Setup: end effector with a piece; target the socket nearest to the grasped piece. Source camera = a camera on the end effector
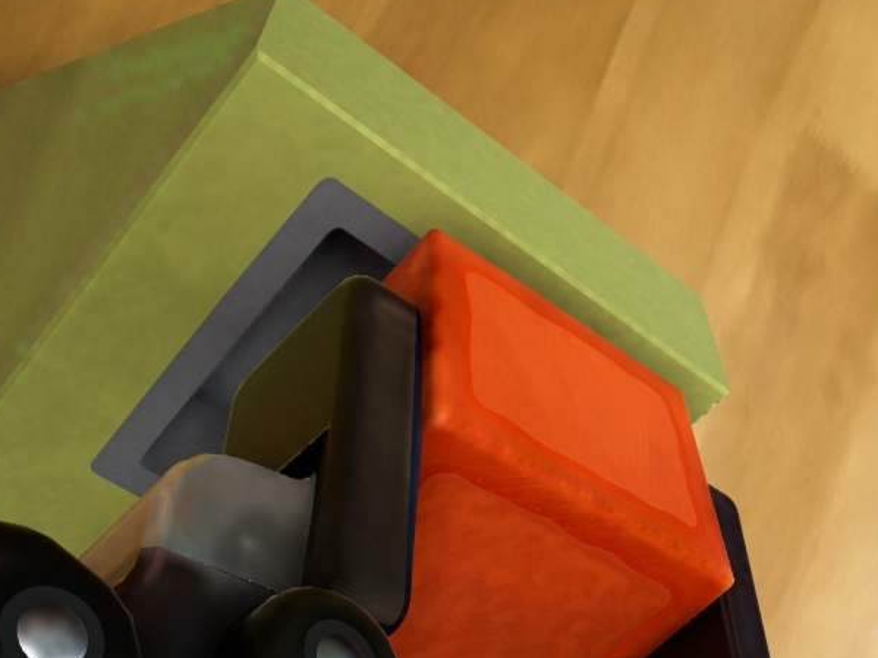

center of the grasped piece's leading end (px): x=458, y=416
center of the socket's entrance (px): x=375, y=438
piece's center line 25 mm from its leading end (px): x=472, y=590
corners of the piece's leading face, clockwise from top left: x=433, y=222, x=689, y=386, x=478, y=569, x=224, y=446
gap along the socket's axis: 8 mm
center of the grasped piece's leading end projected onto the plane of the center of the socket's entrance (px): x=459, y=378
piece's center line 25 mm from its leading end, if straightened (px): x=456, y=570

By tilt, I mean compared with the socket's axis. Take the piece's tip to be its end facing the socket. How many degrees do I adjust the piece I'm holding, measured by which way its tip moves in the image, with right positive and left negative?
3.9°

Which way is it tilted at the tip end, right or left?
left

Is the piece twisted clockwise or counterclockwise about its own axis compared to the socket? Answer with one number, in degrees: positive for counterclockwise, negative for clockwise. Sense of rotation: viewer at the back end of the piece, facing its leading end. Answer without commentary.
-0.3

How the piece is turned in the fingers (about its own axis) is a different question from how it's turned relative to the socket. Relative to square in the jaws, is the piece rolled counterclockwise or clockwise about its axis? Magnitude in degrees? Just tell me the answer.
counterclockwise, 1.5°

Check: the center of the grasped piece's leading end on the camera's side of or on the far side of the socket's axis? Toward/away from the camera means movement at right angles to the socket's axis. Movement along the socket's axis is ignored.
camera's side

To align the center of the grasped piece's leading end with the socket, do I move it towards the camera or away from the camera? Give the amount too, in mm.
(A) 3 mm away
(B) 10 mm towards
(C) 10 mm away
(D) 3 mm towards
C

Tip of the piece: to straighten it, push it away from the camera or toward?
Away

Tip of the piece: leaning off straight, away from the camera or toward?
Toward
